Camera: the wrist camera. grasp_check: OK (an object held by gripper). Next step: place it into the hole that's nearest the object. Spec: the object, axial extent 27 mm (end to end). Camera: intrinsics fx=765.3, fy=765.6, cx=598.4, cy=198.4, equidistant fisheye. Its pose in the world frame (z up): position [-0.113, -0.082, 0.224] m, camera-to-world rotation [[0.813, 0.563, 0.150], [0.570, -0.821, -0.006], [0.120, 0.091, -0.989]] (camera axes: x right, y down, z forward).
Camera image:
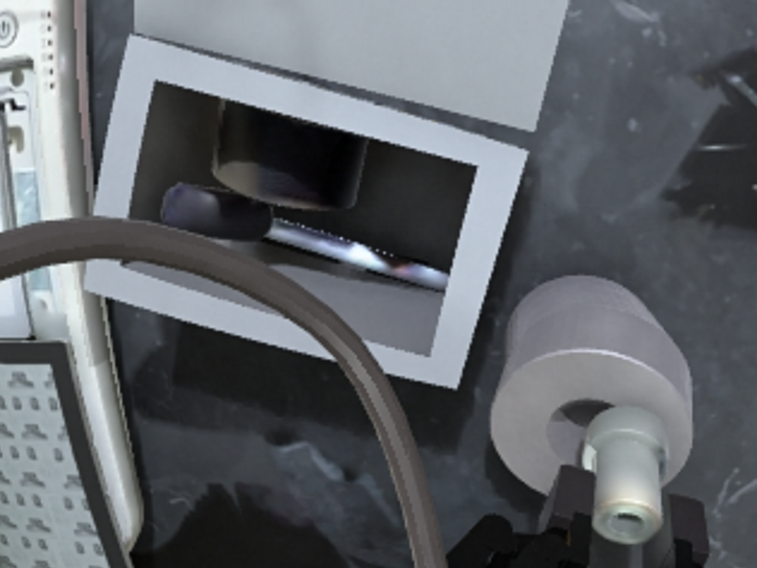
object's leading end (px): (627, 438)
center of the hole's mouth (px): (589, 435)
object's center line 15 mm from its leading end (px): (623, 480)
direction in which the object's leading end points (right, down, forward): [0.10, -0.38, 0.92]
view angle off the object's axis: 41°
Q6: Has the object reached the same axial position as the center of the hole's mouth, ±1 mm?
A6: yes
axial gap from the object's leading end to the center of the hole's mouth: 0.03 cm
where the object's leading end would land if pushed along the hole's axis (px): (627, 437)
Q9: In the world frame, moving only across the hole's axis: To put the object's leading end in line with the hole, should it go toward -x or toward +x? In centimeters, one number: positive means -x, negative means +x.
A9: +0.74
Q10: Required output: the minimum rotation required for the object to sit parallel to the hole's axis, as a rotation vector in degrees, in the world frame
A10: [-1, 0, 0]
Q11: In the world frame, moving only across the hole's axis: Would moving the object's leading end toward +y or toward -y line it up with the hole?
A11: -y
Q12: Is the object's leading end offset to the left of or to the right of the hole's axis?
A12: right
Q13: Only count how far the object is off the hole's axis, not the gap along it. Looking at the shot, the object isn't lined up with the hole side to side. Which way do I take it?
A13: Left
